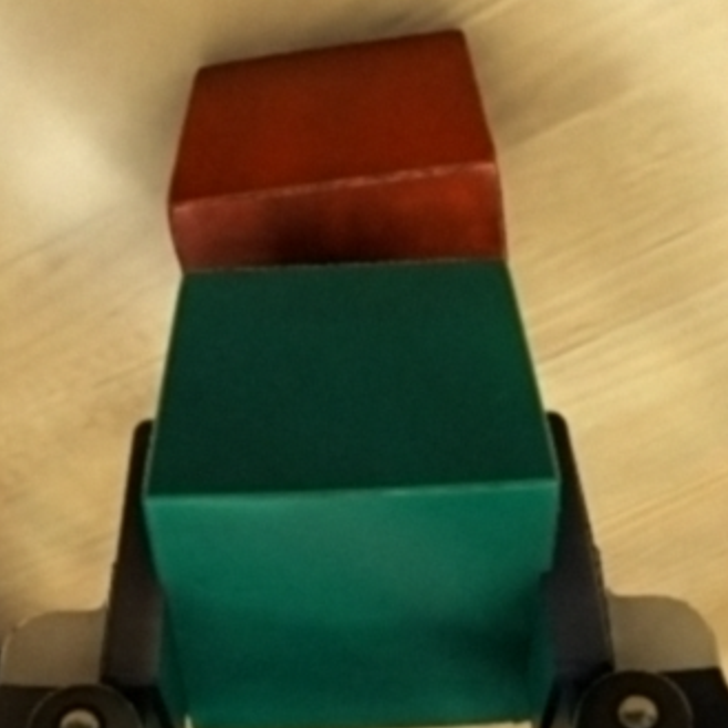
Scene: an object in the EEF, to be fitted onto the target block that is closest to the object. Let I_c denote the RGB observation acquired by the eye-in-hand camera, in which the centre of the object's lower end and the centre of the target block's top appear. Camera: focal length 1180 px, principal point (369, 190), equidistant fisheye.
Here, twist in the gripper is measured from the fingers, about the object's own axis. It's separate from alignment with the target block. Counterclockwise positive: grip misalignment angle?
+2°
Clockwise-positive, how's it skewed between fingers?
-2°
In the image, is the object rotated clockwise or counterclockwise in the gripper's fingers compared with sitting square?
counterclockwise
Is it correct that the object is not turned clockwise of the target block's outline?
No
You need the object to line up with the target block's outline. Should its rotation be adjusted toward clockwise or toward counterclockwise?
It should be adjusted toward counterclockwise.
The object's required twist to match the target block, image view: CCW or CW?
CCW
